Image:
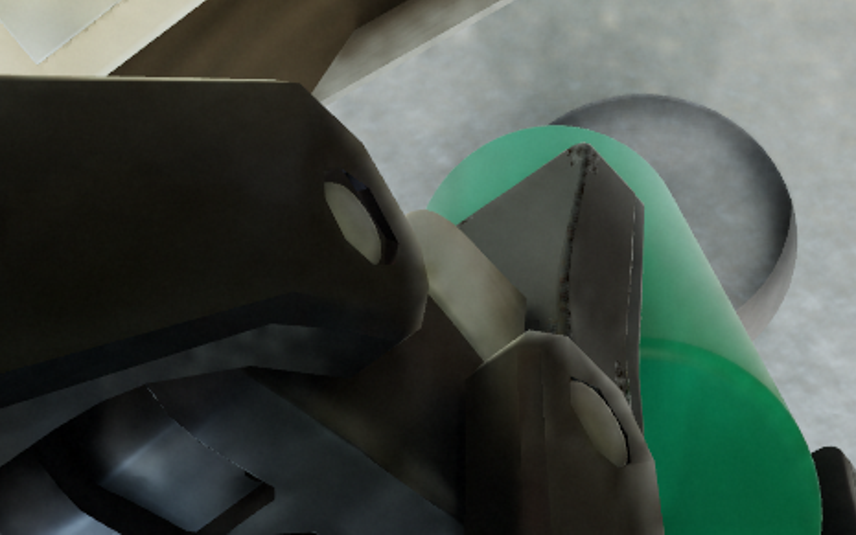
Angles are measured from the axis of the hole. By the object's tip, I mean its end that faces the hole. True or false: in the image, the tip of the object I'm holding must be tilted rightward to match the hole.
True
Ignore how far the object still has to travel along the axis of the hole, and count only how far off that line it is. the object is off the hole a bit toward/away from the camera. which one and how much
toward, 1.0 mm
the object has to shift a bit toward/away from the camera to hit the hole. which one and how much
away, 1.0 mm
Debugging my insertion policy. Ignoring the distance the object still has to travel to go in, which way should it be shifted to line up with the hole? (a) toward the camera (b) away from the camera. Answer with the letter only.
b
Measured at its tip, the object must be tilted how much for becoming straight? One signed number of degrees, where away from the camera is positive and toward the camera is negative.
-6.4°
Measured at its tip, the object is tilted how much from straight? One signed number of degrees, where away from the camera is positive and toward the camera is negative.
+6.4°
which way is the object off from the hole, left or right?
left
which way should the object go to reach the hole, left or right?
right
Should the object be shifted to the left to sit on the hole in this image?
No
